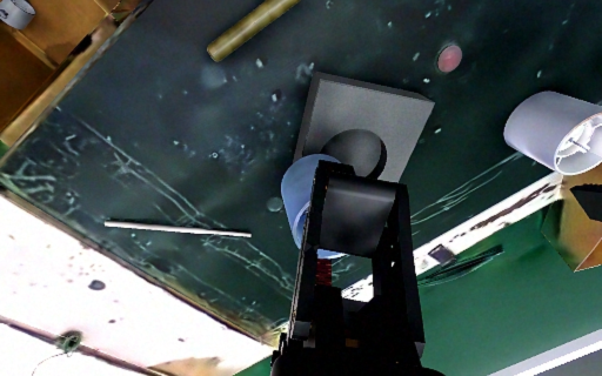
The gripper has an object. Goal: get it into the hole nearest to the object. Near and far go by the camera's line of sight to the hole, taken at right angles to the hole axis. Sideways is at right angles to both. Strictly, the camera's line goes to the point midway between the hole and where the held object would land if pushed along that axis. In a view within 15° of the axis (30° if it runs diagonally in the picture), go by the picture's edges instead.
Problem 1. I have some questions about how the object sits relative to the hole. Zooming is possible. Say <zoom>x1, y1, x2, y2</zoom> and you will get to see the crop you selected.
<zoom>190, 0, 460, 270</zoom>
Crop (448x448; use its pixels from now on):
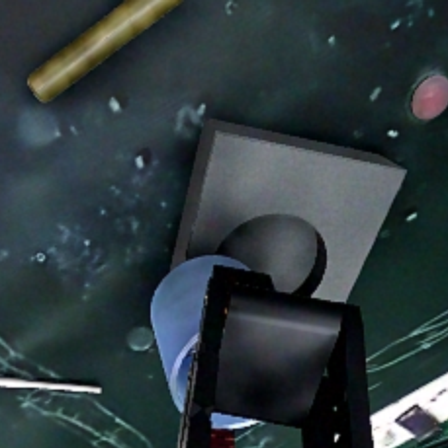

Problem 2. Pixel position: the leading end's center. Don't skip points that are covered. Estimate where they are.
(206, 307)

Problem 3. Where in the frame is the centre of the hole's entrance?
(268, 270)

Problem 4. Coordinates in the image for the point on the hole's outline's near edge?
(249, 219)

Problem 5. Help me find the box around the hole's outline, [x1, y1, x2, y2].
[210, 213, 326, 319]

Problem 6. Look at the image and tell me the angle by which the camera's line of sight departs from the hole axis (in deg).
33.2

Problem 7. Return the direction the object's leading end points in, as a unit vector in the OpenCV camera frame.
[-0.21, -0.49, 0.85]

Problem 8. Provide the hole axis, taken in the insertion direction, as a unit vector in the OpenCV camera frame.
[-0.12, -0.55, 0.83]

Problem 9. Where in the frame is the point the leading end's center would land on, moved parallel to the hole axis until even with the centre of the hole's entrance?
(202, 295)

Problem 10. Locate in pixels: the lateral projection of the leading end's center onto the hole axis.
(275, 281)
